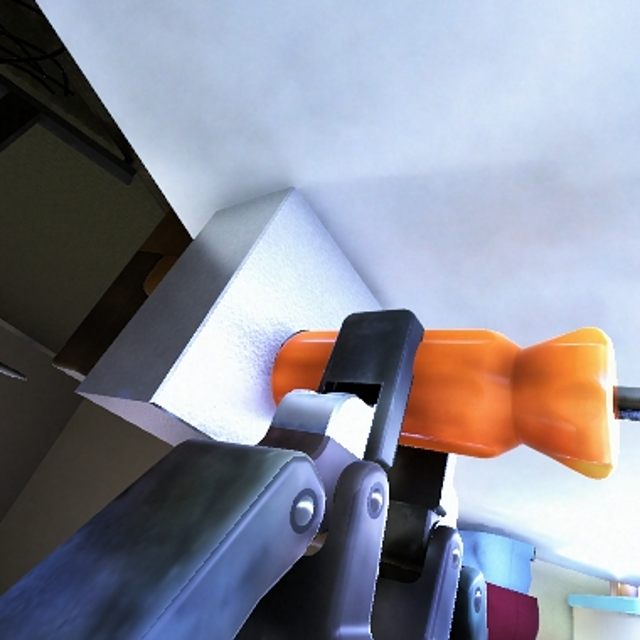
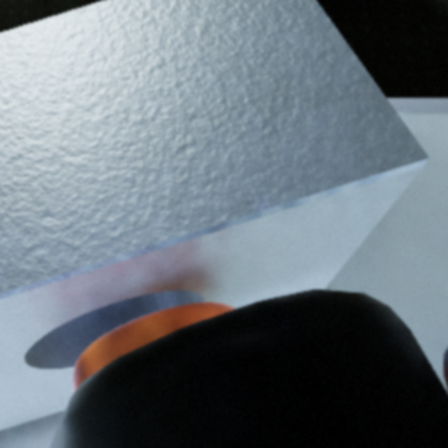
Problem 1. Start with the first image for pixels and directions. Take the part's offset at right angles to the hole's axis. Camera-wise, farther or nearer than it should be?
Nearer
